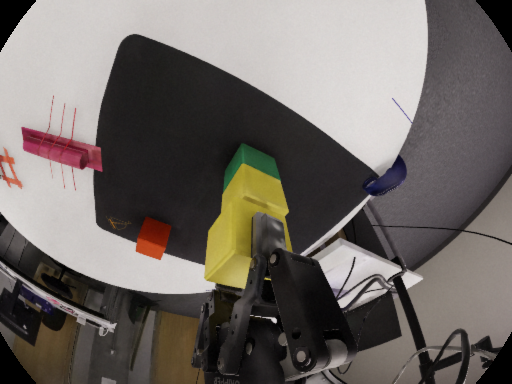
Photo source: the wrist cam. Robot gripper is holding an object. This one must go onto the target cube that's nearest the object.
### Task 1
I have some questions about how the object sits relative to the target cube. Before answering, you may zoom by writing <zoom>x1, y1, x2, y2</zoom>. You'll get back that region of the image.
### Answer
<zoom>160, 130, 340, 310</zoom>
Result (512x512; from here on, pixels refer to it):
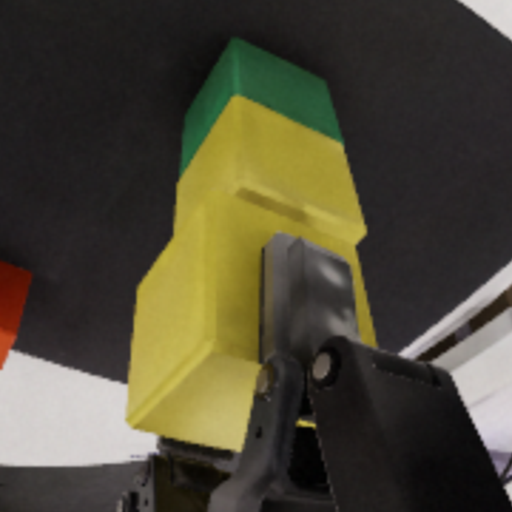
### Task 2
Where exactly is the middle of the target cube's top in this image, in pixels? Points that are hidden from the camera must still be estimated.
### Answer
(267, 257)
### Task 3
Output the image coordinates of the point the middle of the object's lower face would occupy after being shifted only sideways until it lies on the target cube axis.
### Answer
(270, 286)
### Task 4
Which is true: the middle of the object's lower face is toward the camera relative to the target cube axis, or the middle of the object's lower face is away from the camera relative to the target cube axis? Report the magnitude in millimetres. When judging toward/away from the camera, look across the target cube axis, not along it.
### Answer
10.8 mm toward
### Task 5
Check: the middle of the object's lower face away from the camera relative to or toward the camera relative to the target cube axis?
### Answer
Toward
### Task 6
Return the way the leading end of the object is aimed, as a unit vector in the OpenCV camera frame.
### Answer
[-0.07, -0.65, 0.76]
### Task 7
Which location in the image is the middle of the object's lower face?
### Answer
(243, 265)
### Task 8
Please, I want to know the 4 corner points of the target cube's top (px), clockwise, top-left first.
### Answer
(239, 182), (368, 235), (289, 314), (170, 276)
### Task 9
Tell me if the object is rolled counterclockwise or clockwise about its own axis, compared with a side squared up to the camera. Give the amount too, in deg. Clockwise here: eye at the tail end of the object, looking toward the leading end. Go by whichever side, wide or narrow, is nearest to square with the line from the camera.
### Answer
32° clockwise
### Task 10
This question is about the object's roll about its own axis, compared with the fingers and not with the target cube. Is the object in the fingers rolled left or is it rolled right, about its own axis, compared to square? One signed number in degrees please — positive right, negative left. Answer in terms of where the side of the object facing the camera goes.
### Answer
0
